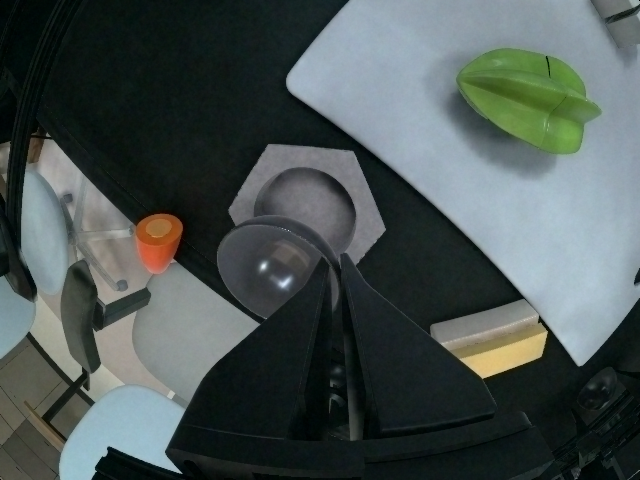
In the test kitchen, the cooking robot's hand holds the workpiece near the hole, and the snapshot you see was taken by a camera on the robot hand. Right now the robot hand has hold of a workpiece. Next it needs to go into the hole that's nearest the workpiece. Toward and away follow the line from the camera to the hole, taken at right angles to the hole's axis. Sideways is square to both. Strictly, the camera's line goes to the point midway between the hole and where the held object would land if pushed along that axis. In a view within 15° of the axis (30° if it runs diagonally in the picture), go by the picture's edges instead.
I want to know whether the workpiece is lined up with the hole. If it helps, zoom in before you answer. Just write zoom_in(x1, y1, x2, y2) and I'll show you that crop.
zoom_in(160, 120, 410, 370)
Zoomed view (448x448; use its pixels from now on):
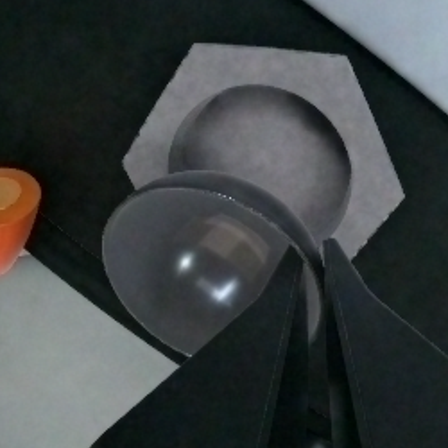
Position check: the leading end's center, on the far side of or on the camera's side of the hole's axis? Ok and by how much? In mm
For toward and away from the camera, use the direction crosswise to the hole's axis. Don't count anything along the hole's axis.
far side, 10.4 mm
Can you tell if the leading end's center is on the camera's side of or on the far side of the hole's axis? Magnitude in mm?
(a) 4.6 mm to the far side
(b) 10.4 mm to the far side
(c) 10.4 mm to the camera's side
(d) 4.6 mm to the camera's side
b
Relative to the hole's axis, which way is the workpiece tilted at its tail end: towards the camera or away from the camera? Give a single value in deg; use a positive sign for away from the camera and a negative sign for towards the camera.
16
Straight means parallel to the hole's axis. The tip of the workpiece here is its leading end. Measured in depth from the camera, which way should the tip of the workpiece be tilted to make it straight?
Away from the camera
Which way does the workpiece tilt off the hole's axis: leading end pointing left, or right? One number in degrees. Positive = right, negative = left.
0
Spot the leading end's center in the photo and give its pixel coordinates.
(244, 223)
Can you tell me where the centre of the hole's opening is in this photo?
(257, 178)
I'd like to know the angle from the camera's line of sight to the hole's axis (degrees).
18°
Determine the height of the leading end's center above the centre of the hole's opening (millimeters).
4.8 mm
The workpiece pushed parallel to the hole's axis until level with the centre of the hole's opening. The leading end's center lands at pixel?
(248, 217)
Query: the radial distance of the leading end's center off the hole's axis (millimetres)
10.9 mm
